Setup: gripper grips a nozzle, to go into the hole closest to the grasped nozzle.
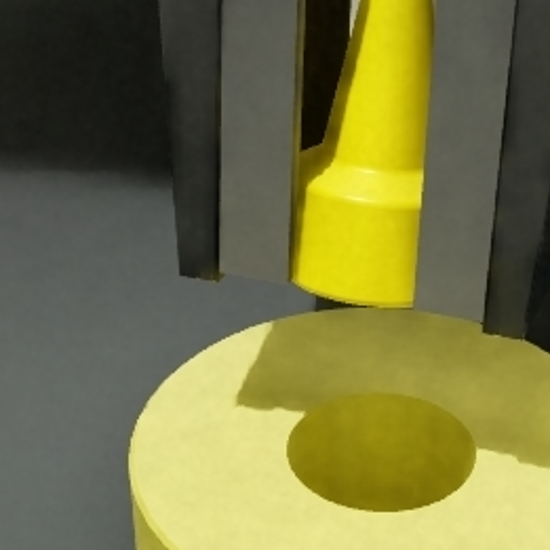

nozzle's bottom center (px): (373,275)
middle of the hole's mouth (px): (381,450)
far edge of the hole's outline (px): (383,392)
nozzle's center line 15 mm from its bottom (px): (385,134)
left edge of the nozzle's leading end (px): (280,267)
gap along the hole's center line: 17 mm
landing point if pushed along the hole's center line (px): (369,401)

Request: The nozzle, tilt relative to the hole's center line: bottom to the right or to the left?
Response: left

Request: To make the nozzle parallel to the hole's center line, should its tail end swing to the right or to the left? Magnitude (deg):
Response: 3° left

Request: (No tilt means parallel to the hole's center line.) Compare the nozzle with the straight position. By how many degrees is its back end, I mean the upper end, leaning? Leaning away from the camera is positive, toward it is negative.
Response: +14°

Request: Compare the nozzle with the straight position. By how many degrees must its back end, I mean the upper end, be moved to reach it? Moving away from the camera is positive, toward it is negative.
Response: -14°

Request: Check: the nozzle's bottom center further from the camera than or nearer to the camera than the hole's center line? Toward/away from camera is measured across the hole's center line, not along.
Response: further

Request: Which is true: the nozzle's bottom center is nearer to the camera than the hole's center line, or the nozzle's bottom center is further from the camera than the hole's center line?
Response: further
